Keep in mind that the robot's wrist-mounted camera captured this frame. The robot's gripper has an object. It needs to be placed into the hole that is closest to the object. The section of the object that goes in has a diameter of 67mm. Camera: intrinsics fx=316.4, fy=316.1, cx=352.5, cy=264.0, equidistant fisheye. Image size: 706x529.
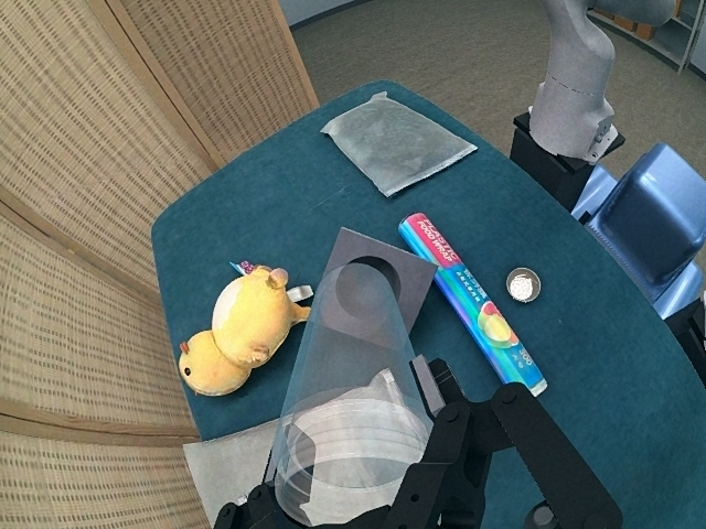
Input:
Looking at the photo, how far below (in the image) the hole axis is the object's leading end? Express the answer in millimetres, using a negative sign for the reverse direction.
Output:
-5.0
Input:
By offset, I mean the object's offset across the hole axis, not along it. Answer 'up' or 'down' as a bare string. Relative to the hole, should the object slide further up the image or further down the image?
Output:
down
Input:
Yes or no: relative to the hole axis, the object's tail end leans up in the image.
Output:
No
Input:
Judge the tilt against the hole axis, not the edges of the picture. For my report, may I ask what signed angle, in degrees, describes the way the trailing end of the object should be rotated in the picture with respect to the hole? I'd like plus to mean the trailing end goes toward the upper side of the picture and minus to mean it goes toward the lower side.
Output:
+7°
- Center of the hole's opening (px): [368, 288]
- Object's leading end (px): [354, 299]
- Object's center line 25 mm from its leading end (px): [354, 311]
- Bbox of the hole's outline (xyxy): [335, 256, 400, 319]
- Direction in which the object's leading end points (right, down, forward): [-0.01, -0.27, 0.96]
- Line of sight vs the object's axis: 22°
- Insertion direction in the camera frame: [-0.01, -0.14, 0.99]
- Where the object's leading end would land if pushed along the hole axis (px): [353, 284]
